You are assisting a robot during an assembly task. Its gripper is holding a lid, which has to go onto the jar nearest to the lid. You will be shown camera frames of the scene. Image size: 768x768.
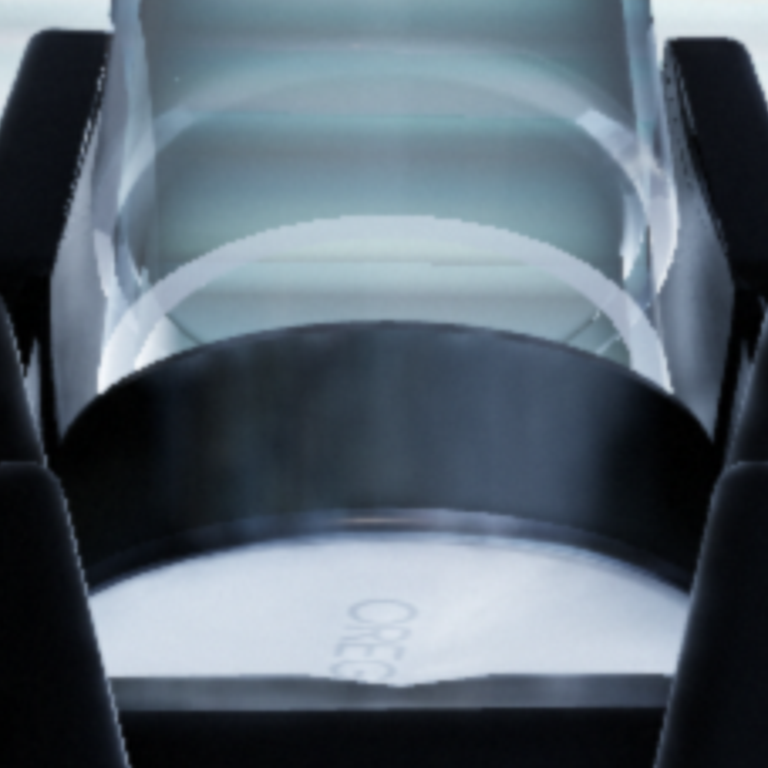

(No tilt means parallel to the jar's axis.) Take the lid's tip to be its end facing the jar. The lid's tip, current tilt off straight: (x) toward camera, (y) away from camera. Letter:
x
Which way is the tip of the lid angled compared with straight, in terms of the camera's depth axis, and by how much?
Toward the camera, 8.8°
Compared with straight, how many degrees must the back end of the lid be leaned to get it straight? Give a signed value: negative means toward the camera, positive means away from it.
-8.8°
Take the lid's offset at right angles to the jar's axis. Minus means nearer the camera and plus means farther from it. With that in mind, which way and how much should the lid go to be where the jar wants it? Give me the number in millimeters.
-3.4 mm
